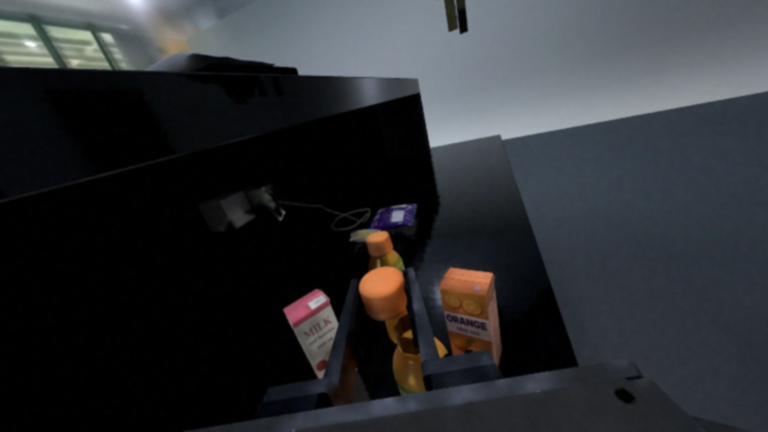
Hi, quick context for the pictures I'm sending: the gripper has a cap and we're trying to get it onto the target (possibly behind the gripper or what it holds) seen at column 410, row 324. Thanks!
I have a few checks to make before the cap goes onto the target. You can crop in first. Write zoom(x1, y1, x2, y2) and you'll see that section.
zoom(320, 260, 460, 400)
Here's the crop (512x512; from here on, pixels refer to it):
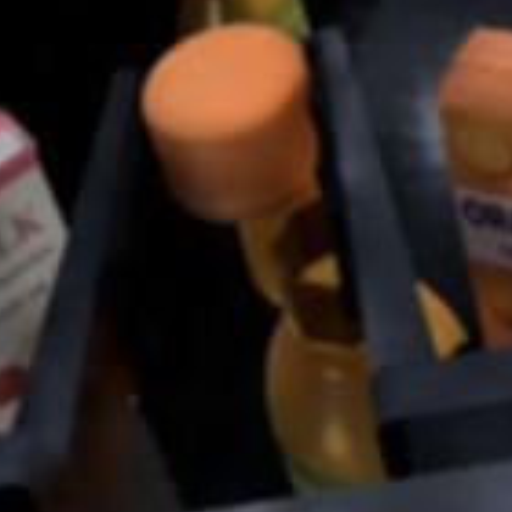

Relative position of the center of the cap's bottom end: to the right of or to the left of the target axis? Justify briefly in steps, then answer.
Lower end at (247, 153), target at (329, 236)
Gap along the axis ≈ 25.8 mm
Pushed straight on, it lands at (279, 255)
Its miss has a component of 53.9 px left
Scale that way ≈ 5.12 px/mm
Offset = 53.9 / 5.12 = 10.5 mm
=> left
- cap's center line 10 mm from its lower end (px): (234, 113)
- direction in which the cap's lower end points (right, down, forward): [0.25, 0.87, 0.43]
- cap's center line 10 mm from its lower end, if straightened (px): (234, 111)
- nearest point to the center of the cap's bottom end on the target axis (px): (301, 134)
